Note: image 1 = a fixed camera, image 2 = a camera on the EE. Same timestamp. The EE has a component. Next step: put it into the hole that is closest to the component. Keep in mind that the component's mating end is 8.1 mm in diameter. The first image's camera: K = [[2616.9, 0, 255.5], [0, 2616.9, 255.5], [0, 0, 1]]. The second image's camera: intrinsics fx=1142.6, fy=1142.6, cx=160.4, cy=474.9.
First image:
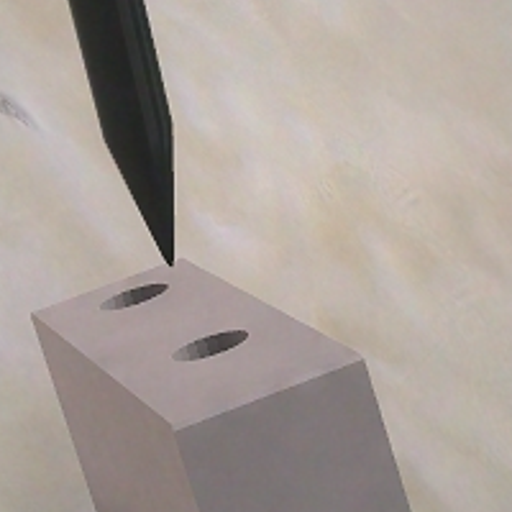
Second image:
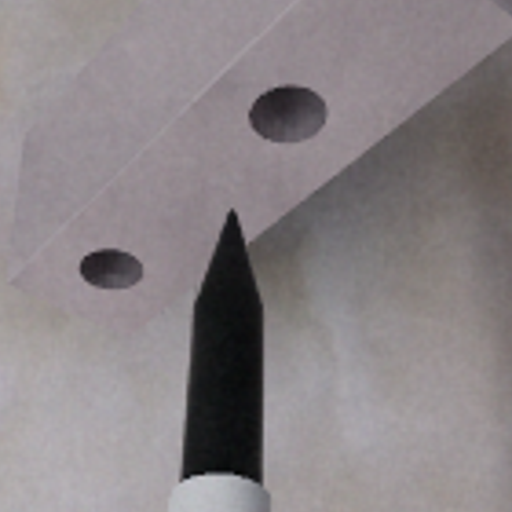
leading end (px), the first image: [171, 267]
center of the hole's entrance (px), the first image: [209, 346]
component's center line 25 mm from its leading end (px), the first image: [119, 54]
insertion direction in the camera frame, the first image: [0.29, 0.93, 0.21]
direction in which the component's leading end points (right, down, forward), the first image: [0.22, 0.94, 0.24]
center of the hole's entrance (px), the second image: [288, 115]
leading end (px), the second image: [232, 209]
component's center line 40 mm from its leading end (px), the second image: [220, 501]
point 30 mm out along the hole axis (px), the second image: [292, 329]
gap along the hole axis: 7.8 mm
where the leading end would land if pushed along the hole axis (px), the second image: [233, 159]
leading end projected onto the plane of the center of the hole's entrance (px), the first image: [192, 330]
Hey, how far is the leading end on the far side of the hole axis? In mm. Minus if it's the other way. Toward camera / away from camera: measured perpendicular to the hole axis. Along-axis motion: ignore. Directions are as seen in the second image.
6.8
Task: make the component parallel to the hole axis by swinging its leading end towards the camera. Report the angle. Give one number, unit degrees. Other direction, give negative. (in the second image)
4
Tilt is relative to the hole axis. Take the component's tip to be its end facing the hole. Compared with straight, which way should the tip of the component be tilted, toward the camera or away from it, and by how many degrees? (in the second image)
Toward the camera, 4°
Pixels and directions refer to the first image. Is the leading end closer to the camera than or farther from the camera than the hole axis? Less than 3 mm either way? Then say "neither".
farther
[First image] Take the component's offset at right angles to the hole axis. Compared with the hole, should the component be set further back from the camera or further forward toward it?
Further forward
